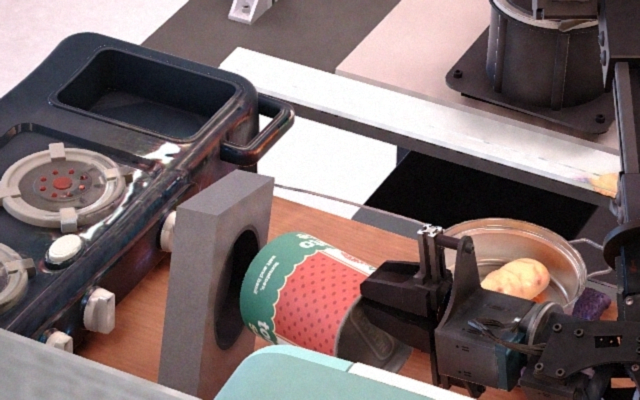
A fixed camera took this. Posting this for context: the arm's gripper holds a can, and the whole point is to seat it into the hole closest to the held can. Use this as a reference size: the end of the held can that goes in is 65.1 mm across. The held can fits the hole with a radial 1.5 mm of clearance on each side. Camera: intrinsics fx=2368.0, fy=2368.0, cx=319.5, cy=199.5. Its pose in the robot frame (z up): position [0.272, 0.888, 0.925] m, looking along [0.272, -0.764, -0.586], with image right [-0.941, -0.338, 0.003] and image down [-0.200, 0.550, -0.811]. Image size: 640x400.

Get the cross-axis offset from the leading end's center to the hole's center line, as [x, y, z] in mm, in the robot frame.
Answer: [0.0, 3.6, -6.2]
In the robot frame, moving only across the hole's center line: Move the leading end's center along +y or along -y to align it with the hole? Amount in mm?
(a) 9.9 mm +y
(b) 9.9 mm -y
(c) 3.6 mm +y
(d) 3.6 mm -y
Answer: c
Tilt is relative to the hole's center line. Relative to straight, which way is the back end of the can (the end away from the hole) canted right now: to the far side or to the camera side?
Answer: Camera side
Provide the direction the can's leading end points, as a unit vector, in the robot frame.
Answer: [0.88, -0.46, -0.13]
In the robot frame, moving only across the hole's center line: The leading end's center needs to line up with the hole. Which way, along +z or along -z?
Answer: -z
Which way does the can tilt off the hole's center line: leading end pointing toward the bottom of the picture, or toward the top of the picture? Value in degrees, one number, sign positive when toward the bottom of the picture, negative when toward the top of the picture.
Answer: -11
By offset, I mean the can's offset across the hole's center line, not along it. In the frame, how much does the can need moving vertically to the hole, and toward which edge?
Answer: 7.1 mm, toward the bottom edge
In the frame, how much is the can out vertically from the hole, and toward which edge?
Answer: 7.1 mm, toward the top edge
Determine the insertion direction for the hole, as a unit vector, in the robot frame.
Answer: [1.00, 0.00, 0.00]
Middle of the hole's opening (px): [237, 287]
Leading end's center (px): [281, 284]
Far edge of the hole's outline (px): [254, 290]
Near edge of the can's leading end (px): [245, 270]
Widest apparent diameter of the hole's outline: 118 px
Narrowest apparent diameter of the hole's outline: 35 px
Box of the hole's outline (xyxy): [215, 229, 258, 344]
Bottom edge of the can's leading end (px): [261, 337]
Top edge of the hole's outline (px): [250, 229]
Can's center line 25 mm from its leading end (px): [311, 299]
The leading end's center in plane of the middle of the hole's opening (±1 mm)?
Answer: No
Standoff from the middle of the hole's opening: 26.1 mm
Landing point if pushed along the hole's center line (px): [239, 275]
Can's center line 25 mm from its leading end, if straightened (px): [323, 293]
